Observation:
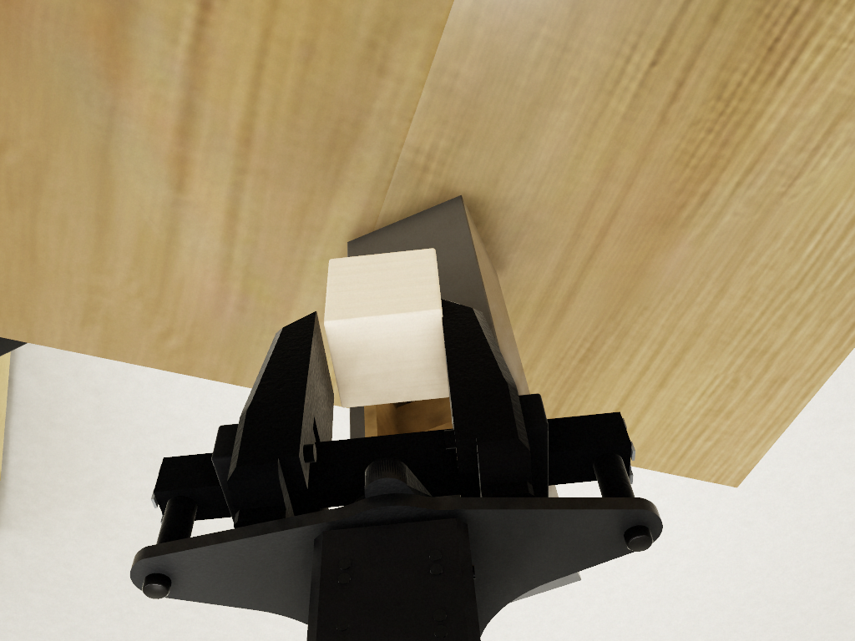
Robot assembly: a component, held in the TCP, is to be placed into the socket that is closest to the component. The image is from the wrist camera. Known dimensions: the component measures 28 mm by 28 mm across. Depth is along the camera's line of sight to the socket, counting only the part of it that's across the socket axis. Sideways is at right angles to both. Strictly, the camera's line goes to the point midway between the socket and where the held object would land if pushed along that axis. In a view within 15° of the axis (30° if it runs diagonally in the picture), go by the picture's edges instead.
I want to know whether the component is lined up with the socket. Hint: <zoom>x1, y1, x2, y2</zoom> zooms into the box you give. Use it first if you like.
<zoom>230, 170, 580, 520</zoom>
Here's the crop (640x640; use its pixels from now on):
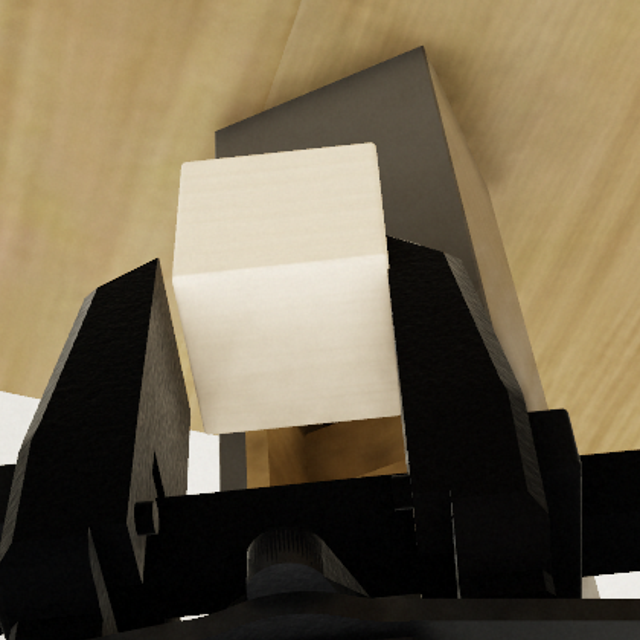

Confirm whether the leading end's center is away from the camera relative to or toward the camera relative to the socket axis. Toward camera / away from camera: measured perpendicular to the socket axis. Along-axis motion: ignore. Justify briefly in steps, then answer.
Leading end at [302, 362], socket at [359, 400]
Gap along the axis ≈ 18.3 mm
Pushed straight in, it lands at [350, 443]
Its miss has a component of 32.2 px toward the camera
Scale that way ≈ 4.17 px/mm
Offset = 32.2 / 4.17 = 7.7 mm
Final answer: Toward

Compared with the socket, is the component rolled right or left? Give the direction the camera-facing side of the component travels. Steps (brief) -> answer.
Across its leading end, its midline runs from [207, 372] to [397, 352]
Matched to the socket, that would run from [207, 374] to [396, 350]
So it's rolled about 2° left
Final answer: Left

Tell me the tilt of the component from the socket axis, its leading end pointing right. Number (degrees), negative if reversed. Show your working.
Leading end at [302, 362]
20 mm back along its center line: [285, 253]
If it were straight, that would be at [243, 264]
The difference has a component of 42.0 px right
At about 7.21 px/mm, that's 42.0 / 7.21 = 5.8 mm
Its back end leans asin(5.8 / 20) = 17° that way, so its leading end points left
Final answer: -17

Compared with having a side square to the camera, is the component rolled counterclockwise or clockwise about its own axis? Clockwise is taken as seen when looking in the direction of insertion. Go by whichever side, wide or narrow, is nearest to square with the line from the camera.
Clockwise

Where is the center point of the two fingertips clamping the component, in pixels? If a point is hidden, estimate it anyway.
[294, 327]

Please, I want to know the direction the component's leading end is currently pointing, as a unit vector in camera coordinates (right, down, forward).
[0.09, 0.79, 0.61]

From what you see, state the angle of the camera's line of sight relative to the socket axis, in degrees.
50°

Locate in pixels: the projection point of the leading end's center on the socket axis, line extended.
[312, 320]
